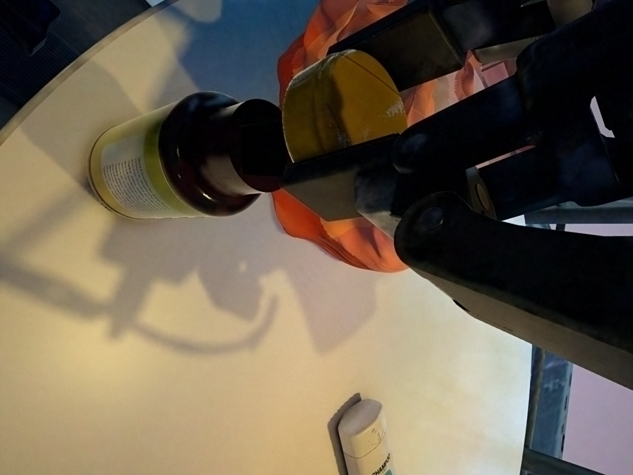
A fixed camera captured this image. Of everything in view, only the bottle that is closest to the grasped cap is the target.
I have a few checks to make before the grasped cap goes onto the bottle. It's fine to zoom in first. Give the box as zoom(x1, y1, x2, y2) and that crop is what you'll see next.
zoom(180, 0, 400, 220)
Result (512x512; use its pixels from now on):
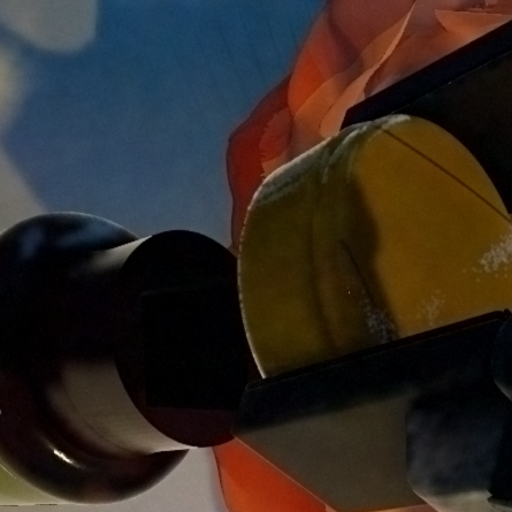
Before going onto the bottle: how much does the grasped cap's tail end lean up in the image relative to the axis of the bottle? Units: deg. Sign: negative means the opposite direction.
+6
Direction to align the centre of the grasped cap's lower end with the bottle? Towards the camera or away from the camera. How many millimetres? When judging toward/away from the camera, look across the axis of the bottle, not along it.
towards, 0.5 mm
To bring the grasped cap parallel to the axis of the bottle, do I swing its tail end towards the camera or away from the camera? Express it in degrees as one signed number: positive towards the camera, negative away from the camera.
0
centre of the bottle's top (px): (198, 340)
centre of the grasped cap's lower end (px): (350, 311)
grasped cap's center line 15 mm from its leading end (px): (442, 280)
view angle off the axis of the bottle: 42°
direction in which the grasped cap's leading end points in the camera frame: [-0.72, 0.08, 0.69]
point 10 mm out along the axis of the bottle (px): (243, 331)
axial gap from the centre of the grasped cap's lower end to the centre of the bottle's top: 30.1 mm
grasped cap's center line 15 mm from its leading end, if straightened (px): (444, 293)
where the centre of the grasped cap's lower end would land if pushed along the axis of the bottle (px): (201, 341)
